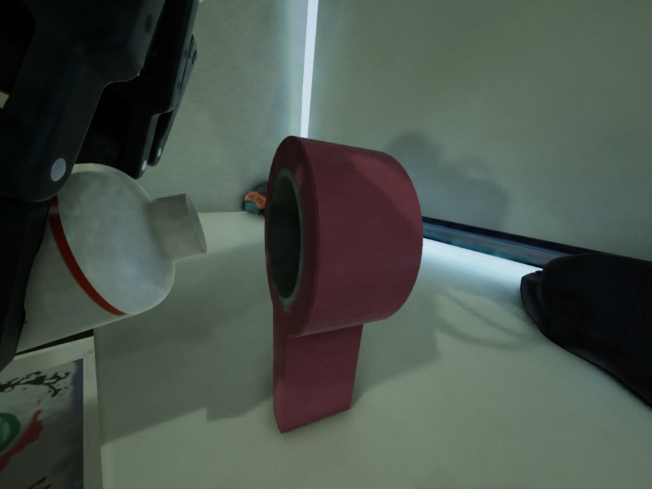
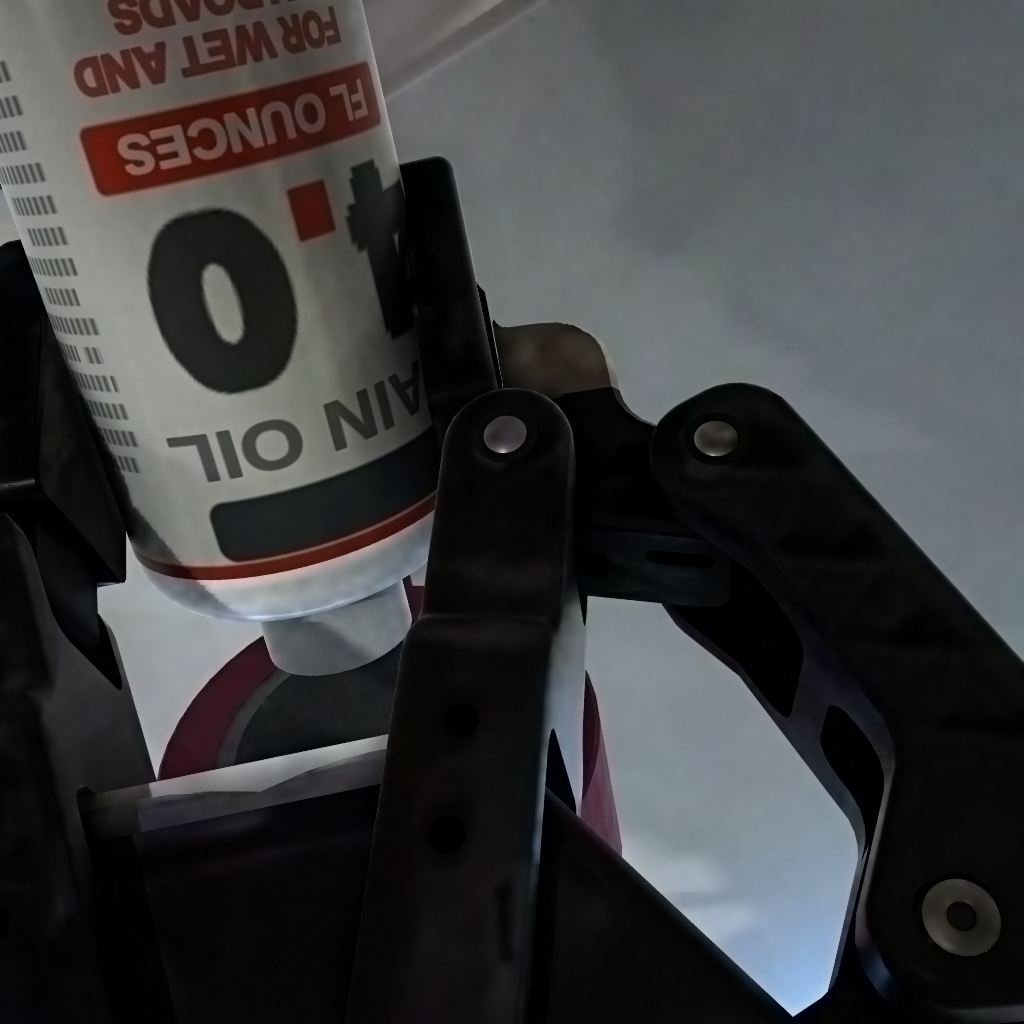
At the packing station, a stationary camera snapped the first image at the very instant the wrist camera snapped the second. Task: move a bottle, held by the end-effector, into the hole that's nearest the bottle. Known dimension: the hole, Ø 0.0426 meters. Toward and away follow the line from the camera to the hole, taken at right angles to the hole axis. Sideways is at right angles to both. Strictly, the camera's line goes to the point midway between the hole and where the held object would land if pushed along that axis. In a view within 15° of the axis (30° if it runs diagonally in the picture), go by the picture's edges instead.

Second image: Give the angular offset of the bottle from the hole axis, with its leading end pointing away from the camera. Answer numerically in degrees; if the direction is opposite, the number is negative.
-15

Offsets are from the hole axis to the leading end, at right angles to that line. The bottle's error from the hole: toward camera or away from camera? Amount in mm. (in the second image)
Toward camera, 4.6 mm.

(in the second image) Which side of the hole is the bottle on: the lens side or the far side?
the lens side
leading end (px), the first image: (197, 223)
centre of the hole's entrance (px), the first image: (281, 237)
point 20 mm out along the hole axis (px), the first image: (219, 238)
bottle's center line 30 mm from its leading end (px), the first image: (75, 251)
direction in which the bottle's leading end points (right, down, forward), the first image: [0.90, -0.28, 0.33]
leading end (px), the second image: (341, 636)
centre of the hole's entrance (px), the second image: (374, 740)
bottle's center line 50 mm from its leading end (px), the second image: (233, 263)
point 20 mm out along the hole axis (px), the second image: (340, 647)
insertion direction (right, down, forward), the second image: [0.16, 0.76, 0.63]
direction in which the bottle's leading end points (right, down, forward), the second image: [0.19, 0.89, 0.40]
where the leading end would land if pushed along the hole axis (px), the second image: (386, 761)
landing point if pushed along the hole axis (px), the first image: (280, 224)
